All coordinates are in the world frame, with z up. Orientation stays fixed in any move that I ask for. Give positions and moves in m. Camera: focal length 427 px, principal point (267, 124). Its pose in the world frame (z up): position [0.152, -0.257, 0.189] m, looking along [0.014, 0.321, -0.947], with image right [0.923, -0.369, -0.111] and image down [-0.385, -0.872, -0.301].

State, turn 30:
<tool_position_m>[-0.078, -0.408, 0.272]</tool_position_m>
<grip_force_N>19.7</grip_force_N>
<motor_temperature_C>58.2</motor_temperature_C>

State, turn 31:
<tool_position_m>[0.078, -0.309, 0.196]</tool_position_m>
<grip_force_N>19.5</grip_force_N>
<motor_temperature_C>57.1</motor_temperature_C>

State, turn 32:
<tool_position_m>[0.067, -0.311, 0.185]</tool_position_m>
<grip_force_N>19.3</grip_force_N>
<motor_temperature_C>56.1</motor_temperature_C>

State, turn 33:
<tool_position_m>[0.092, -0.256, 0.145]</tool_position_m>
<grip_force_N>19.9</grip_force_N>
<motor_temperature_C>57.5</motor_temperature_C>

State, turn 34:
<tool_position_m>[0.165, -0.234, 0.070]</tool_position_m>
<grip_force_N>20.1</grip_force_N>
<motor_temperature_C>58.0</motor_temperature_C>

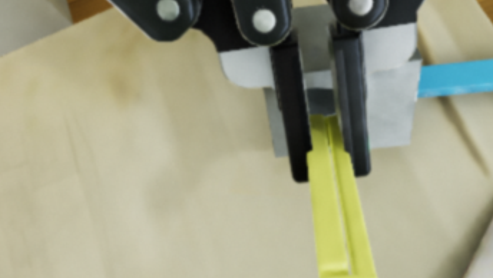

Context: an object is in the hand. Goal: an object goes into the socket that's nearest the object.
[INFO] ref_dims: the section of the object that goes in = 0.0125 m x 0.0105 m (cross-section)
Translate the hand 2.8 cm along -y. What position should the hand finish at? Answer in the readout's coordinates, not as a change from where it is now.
[0.165, -0.262, 0.070]
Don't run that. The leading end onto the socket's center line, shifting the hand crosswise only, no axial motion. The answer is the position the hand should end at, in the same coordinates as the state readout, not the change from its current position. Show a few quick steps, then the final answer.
Now at [0.165, -0.234, 0.070]
Move by [-0.001, -0.003, -0.006]
x: 0.165 - 0.001 = 0.164
y: -0.234 - 0.003 = -0.237
z: 0.070 - 0.006 = 0.064
Answer: [0.164, -0.237, 0.064]
